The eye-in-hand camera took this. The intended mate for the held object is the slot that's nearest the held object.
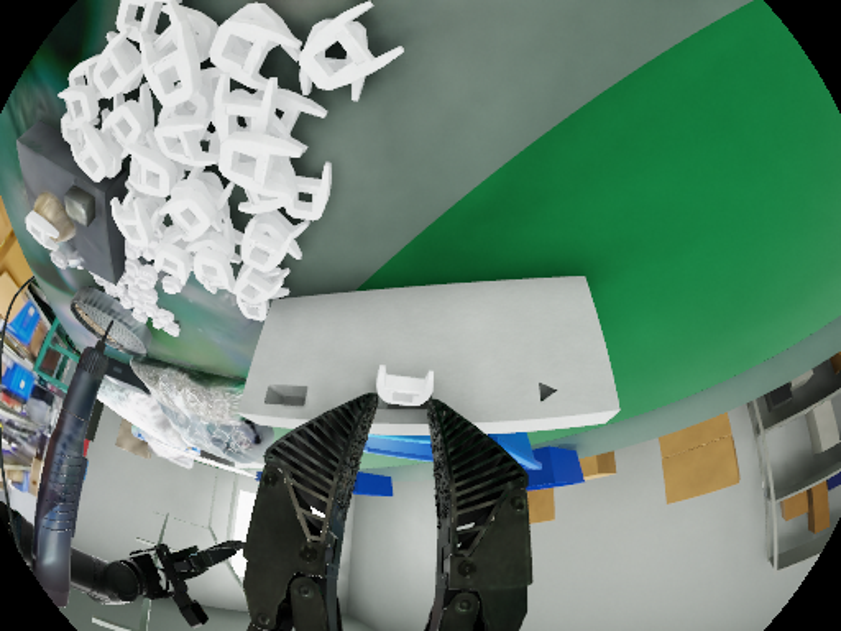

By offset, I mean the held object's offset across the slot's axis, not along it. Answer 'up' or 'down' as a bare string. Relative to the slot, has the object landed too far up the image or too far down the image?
down
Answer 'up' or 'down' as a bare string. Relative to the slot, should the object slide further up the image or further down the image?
up
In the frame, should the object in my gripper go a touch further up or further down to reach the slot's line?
up
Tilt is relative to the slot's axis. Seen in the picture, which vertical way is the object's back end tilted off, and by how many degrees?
Down, 2.9°
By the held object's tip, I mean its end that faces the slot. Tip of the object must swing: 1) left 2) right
2
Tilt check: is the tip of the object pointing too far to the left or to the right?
left
